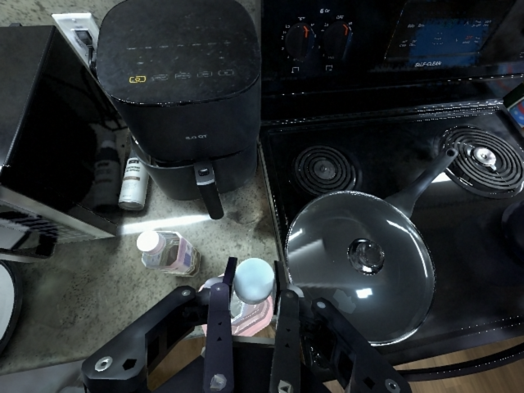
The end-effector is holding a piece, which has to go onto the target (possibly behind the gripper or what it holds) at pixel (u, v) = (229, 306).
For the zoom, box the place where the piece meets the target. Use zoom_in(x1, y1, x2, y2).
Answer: zoom_in(200, 230, 320, 350)
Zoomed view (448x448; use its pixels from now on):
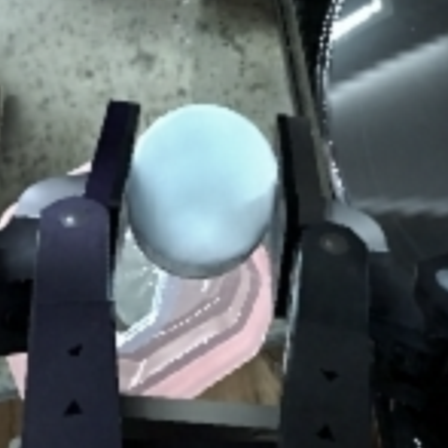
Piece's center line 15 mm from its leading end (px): (202, 189)
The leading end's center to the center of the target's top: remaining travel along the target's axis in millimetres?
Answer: Hard to tell when looking along the axis: roughly 21 to 45 mm. A look from the side would help.
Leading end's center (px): (199, 199)
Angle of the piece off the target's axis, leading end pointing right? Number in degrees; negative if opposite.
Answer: -1
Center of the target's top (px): (111, 285)
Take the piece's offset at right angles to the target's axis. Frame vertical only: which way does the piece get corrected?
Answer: Toward the bottom
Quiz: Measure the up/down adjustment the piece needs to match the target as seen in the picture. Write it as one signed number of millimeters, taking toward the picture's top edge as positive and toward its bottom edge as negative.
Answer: -18 mm
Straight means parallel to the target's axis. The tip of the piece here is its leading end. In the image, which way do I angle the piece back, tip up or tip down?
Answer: Tip up
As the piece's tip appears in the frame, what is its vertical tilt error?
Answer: Tip tilted down
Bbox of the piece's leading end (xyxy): [126, 125, 271, 279]
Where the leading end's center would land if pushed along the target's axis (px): (197, 206)
